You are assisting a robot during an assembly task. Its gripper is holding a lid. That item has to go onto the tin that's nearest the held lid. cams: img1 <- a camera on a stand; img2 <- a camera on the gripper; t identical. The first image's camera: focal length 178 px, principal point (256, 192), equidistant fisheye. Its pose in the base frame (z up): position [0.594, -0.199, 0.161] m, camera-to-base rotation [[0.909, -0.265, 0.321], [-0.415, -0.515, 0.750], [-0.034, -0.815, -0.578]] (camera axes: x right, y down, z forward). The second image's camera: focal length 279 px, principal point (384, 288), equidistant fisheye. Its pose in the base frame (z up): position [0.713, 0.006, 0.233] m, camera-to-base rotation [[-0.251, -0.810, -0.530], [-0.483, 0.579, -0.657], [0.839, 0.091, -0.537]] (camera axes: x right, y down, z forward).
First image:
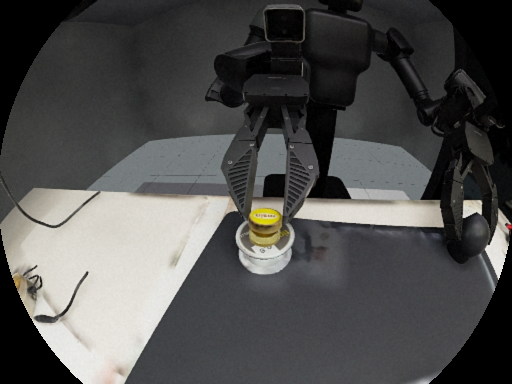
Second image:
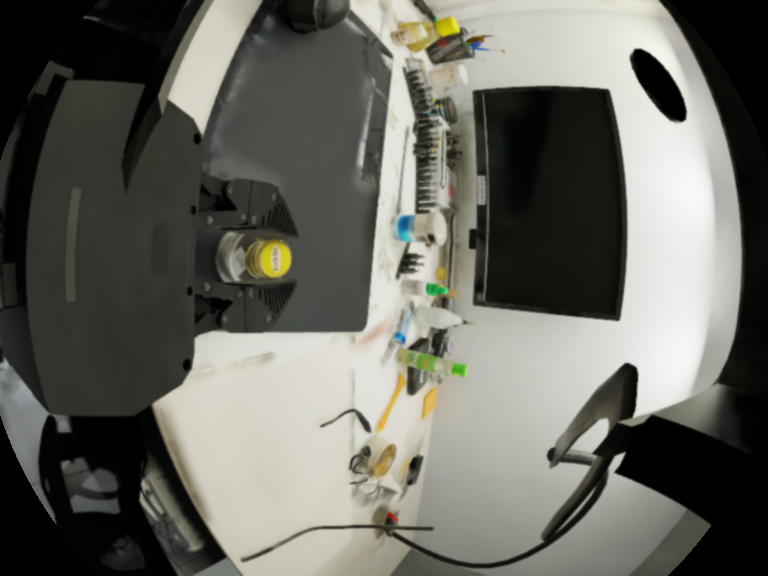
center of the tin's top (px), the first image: (264, 227)
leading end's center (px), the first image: (265, 223)
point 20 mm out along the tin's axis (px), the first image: (264, 211)
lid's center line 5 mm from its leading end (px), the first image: (265, 218)
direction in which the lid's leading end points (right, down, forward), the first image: [0.00, 0.90, 0.43]
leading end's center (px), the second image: (271, 259)
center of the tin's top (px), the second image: (267, 259)
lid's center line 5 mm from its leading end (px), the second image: (274, 259)
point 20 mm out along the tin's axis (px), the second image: (281, 260)
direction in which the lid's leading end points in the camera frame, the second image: [-0.73, -0.09, 0.68]
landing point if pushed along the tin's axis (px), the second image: (267, 259)
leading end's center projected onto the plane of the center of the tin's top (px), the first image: (265, 227)
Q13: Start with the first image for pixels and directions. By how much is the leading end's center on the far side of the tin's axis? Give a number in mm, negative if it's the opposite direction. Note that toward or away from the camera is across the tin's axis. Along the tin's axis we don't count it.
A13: -0.4
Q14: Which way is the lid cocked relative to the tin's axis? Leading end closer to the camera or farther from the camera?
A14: closer
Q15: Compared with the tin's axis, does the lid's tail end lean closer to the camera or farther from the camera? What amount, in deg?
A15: farther, 10°
